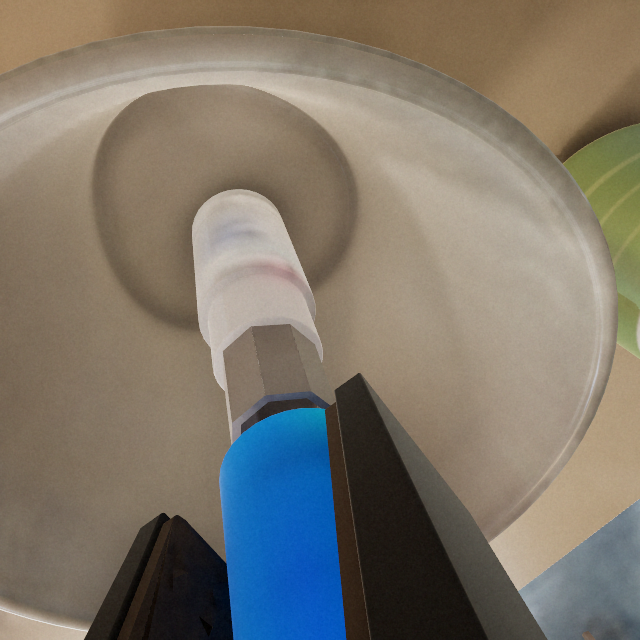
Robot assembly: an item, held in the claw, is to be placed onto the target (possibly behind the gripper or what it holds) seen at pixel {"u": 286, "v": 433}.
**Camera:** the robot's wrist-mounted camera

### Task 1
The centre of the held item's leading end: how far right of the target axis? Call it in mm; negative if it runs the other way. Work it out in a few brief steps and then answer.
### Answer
Leading end at (298, 469), target at (286, 433)
Gap along the axis ≈ 7.9 mm
Pushed straight on, it lands at (289, 432)
Its miss has a component of 3.0 px right
Scale that way ≈ 6.08 px/mm
Offset = 3.0 / 6.08 = 0.5 mm
Answer: 0.5
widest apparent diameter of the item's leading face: 157 px
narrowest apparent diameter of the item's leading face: 112 px
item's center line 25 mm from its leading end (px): (338, 623)
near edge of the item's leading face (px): (283, 409)
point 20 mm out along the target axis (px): (311, 538)
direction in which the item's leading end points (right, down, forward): [-0.22, -0.48, 0.85]
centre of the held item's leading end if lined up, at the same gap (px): (295, 470)
